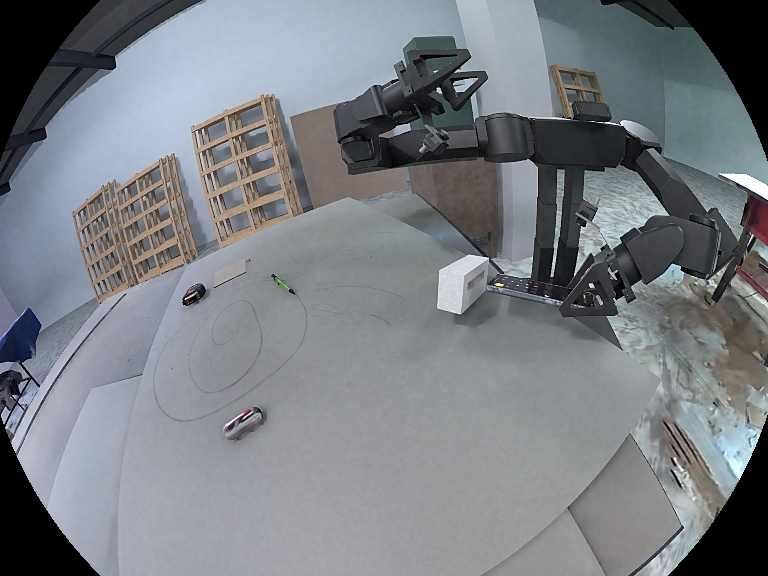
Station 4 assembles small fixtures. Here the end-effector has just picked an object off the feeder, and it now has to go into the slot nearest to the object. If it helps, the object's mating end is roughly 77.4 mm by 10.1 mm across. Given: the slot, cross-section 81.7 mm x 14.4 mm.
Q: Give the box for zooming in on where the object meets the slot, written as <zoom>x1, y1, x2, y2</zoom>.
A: <zoom>420, 140, 630, 350</zoom>
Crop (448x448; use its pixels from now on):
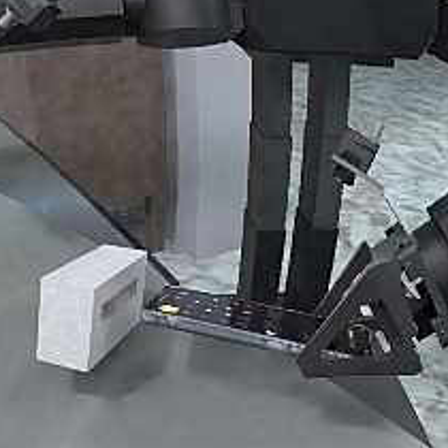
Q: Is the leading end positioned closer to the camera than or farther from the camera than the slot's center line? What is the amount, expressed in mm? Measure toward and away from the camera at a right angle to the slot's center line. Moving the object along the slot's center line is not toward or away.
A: Can't tell exactly from this view: probably between 1.0 mm farther and 24.0 mm farther. I'd look again from closer, or from another side.
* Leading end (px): (152, 301)
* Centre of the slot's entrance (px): (120, 299)
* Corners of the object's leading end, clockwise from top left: (139, 306), (164, 284), (163, 296), (137, 320)
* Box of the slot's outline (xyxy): [100, 277, 138, 325]
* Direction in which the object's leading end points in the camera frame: [-0.79, -0.20, 0.57]
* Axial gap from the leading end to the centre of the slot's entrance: 22.7 mm
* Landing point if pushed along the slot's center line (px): (123, 295)
